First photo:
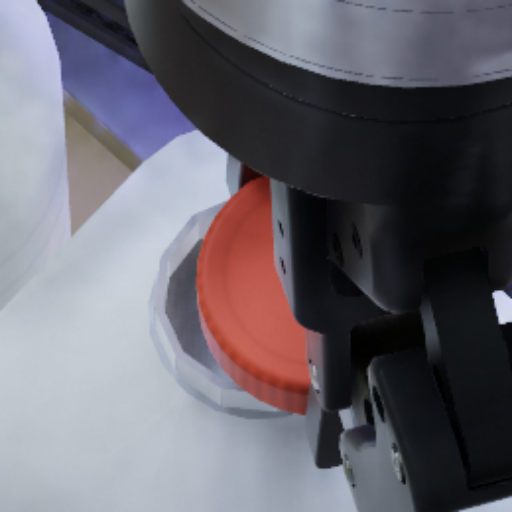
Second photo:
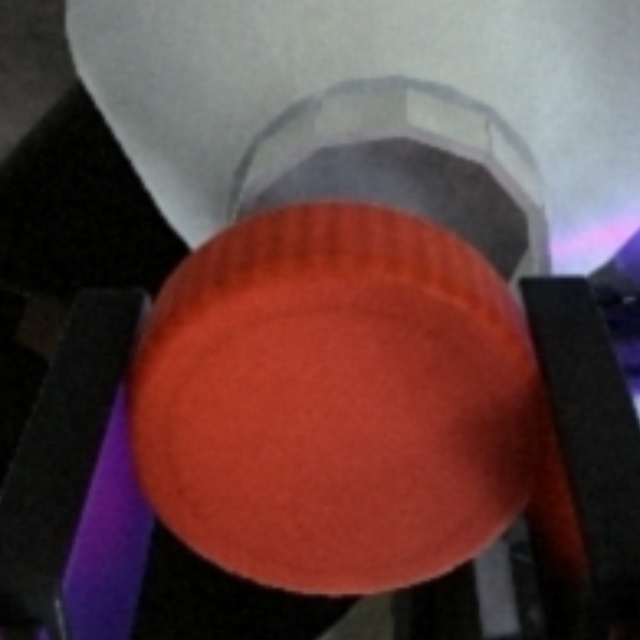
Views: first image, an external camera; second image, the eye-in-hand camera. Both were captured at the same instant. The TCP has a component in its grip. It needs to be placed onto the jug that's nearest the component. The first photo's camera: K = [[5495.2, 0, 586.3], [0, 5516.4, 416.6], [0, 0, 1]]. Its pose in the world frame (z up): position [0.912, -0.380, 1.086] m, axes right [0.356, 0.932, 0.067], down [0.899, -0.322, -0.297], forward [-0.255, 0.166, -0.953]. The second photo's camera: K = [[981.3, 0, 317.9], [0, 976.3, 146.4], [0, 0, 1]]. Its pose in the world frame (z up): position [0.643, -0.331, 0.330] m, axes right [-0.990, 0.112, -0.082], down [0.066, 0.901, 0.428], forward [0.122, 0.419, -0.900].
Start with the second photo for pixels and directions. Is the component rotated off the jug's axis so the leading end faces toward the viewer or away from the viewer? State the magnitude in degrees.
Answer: Away, 1°
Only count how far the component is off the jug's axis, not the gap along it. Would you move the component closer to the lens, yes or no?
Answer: Yes
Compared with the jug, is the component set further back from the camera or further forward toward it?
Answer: Further back
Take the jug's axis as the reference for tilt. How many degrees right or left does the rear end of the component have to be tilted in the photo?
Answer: 3° left.
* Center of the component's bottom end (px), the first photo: (322, 303)
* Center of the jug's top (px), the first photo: (260, 292)
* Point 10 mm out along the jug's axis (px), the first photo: (261, 272)
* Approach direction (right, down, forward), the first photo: [-0.07, 0.30, 0.95]
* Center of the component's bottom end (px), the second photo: (335, 363)
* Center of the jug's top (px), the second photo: (387, 275)
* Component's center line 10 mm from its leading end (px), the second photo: (334, 427)
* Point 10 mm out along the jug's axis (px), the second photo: (385, 333)
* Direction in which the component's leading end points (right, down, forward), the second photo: [0.03, -0.41, 0.91]
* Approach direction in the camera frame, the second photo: [0.08, -0.43, 0.90]
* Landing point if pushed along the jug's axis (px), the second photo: (337, 343)
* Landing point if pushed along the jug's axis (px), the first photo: (322, 309)
